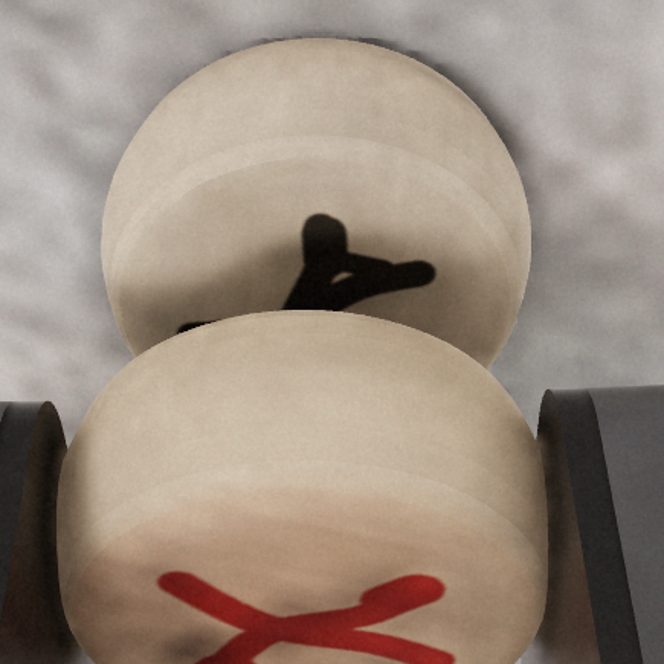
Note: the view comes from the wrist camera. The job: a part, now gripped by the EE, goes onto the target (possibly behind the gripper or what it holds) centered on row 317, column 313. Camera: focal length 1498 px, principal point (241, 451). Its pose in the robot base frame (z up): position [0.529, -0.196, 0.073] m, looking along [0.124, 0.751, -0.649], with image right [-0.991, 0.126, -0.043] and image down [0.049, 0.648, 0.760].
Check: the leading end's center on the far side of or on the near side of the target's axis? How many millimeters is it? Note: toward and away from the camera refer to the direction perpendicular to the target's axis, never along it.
0 mm

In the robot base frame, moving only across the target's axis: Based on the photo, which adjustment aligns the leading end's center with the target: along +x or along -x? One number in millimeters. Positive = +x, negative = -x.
0

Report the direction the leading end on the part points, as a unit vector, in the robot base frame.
[0.01, -0.05, -1.00]

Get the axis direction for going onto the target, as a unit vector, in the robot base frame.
[0.00, 0.00, -1.00]

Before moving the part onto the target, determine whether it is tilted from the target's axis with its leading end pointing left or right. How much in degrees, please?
Left, 1°

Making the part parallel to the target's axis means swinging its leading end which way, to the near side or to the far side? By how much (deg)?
Far side, 3°

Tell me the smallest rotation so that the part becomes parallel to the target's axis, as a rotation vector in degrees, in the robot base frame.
[3, 1, 0]

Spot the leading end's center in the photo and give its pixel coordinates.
(302, 449)

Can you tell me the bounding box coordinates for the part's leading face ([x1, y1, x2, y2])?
[78, 294, 529, 572]

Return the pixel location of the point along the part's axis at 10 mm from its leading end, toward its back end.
(302, 610)

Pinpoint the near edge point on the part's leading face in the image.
(305, 293)

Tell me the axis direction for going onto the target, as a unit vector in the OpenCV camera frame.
[0.04, -0.76, 0.65]

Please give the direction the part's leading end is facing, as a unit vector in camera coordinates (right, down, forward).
[0.03, -0.79, 0.62]

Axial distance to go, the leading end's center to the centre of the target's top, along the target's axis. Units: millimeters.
10 mm

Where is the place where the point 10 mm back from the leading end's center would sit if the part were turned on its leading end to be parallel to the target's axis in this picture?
(299, 605)

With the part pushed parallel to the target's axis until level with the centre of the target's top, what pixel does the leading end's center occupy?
(305, 318)

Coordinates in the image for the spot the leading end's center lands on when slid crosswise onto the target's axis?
(310, 448)
